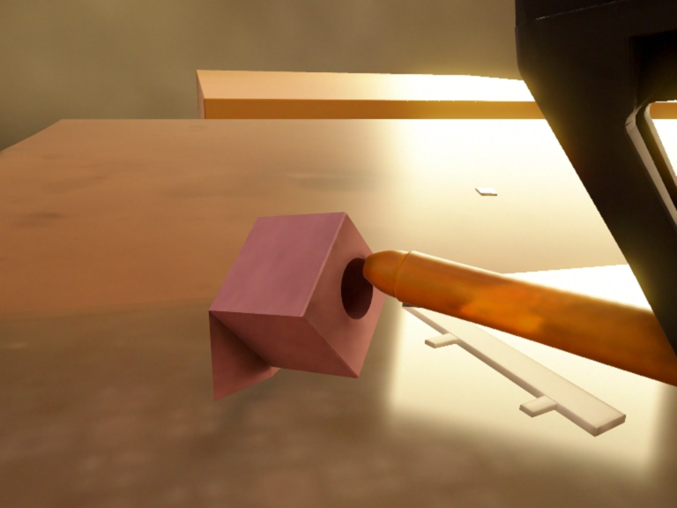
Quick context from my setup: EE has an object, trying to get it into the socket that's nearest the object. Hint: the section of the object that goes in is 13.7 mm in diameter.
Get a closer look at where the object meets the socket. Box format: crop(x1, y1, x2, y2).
crop(280, 110, 560, 390)
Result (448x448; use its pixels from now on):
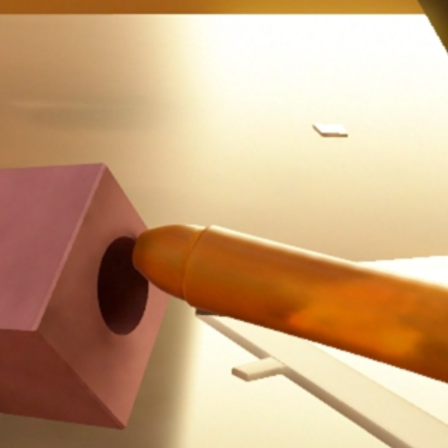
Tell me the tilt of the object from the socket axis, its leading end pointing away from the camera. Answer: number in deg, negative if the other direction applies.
-5
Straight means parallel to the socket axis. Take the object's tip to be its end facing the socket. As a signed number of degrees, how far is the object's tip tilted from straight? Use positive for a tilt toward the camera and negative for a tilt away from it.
+5°
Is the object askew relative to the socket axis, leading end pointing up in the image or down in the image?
Up
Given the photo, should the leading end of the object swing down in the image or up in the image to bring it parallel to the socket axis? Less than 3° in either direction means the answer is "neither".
Down
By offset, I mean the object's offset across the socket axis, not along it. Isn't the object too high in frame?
Yes
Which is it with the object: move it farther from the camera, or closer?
Move it closer to the camera, 2.8 mm.
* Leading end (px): (141, 249)
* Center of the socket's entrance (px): (124, 285)
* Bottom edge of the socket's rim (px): (123, 335)
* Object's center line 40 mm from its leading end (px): (379, 314)
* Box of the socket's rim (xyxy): [97, 236, 148, 335]
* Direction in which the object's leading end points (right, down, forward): [-0.85, -0.23, 0.47]
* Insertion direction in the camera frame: [-0.84, 0.01, 0.55]
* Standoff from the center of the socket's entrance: 1.5 mm
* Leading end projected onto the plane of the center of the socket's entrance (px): (133, 249)
